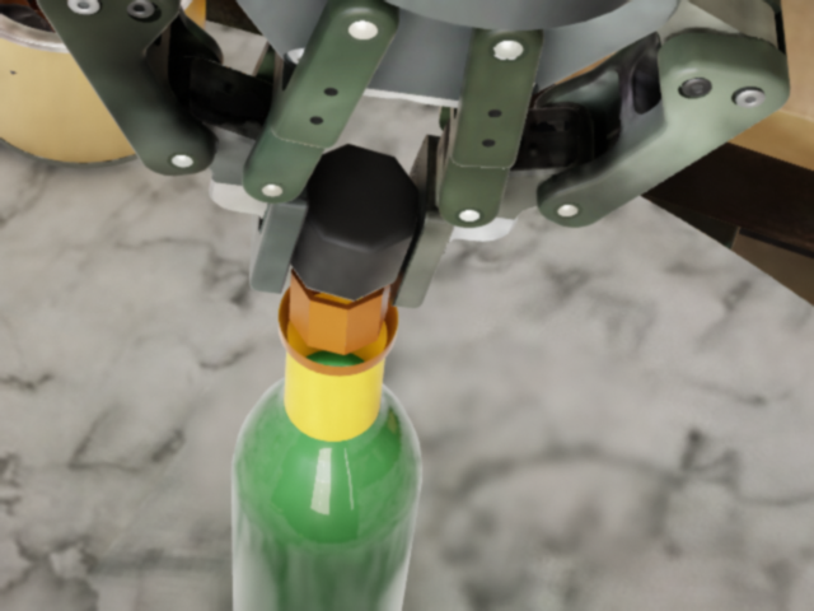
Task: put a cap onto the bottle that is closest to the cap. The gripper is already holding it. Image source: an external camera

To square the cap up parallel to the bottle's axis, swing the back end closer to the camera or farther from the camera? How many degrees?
farther, 3°
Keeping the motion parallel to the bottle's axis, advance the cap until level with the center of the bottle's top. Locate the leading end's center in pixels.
[340, 266]
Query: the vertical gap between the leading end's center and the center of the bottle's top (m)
0.0062 m
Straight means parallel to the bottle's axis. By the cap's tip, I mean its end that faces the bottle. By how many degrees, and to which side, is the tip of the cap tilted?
8° to the left
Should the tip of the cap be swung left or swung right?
It should be swung right.
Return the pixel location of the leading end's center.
[341, 249]
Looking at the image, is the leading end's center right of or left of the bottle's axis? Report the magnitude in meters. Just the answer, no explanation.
left, 0.0004 m
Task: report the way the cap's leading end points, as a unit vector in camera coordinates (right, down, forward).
[-0.21, 0.50, 0.84]
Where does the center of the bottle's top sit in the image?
[341, 267]
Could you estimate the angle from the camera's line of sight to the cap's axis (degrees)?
34°
